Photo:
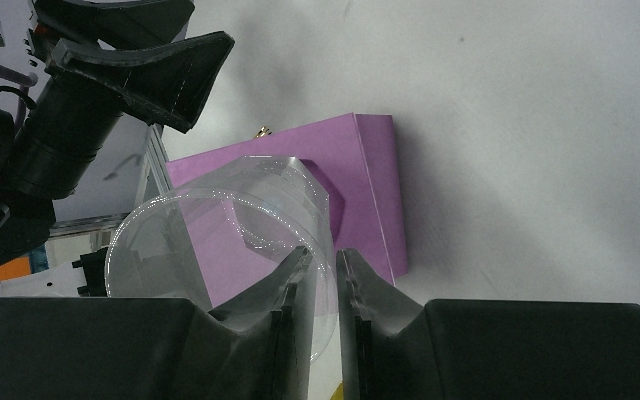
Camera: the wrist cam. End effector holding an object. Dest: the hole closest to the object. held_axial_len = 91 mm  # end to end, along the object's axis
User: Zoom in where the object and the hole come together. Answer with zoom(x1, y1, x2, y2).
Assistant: zoom(200, 120, 460, 380)
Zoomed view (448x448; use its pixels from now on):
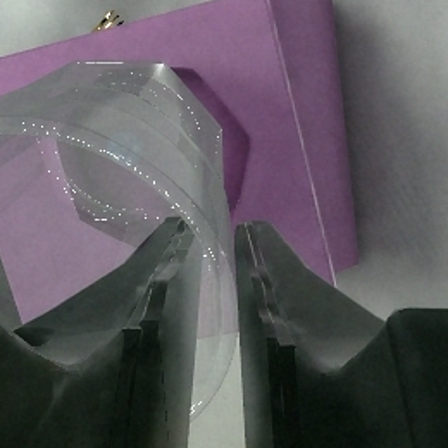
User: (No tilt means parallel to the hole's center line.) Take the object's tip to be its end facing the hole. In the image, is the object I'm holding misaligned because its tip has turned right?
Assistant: No
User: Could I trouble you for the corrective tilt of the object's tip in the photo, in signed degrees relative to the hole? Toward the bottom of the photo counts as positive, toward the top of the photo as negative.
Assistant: +10°
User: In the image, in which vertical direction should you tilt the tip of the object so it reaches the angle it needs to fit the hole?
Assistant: Down
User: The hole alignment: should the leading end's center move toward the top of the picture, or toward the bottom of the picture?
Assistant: down
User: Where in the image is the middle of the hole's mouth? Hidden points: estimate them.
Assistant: (152, 160)
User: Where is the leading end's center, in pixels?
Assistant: (125, 147)
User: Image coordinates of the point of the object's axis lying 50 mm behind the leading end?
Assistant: (85, 218)
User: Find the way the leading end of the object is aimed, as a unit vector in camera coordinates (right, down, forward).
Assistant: [0.10, -0.36, 0.93]
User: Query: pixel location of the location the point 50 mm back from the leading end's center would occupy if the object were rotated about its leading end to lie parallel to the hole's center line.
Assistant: (78, 187)
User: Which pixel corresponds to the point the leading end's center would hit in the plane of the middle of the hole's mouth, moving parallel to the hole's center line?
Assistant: (131, 142)
